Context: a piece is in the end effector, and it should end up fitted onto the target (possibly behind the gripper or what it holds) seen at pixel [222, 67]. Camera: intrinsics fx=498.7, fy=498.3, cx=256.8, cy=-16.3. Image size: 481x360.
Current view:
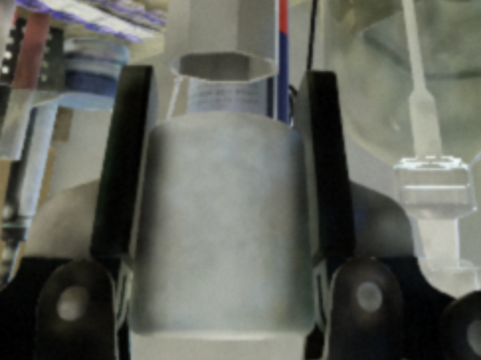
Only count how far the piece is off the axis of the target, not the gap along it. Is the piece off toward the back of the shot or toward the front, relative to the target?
Toward the front

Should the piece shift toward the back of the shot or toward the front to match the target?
Toward the back
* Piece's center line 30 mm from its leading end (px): (220, 293)
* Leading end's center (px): (225, 138)

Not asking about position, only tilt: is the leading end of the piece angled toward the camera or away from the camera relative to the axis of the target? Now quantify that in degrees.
Away, 11°

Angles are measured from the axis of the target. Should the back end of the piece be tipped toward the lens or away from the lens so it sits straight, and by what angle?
Away from the lens, 11°
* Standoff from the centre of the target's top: 18.4 mm
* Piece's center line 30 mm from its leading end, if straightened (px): (218, 293)
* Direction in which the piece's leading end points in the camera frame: [0.00, -0.79, 0.61]
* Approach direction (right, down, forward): [0.02, -0.90, 0.44]

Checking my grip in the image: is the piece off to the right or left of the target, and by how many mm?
Right, 1.8 mm

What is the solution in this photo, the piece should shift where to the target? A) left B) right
A
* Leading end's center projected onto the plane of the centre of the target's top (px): (229, 60)
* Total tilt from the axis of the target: 11°
